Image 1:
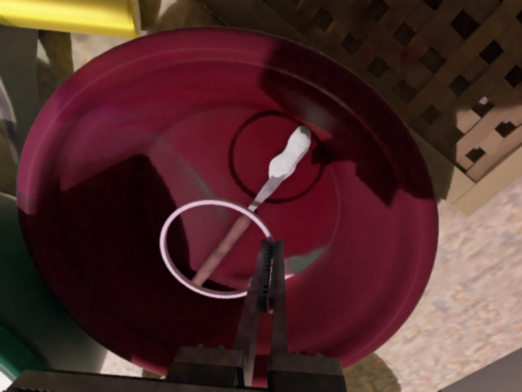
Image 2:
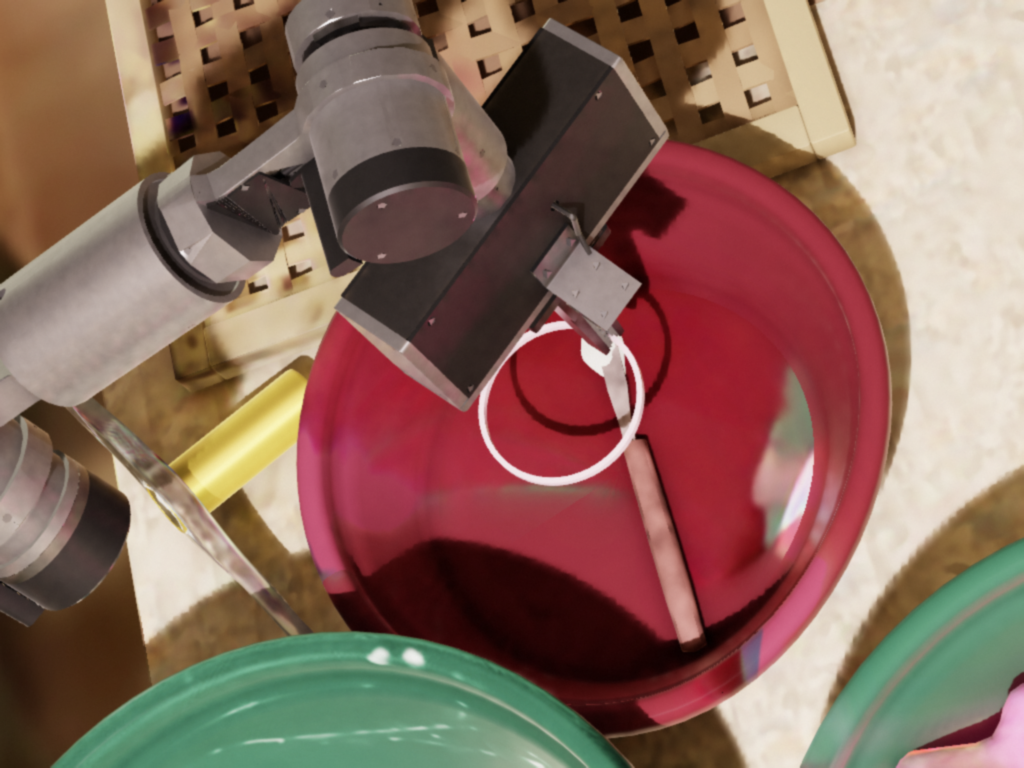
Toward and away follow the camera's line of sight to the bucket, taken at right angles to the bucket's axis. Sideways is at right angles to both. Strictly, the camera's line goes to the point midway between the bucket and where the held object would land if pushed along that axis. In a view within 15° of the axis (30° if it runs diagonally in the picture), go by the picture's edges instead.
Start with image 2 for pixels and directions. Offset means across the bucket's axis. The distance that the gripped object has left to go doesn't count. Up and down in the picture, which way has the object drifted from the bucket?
Up
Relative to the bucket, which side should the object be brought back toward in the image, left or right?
Right
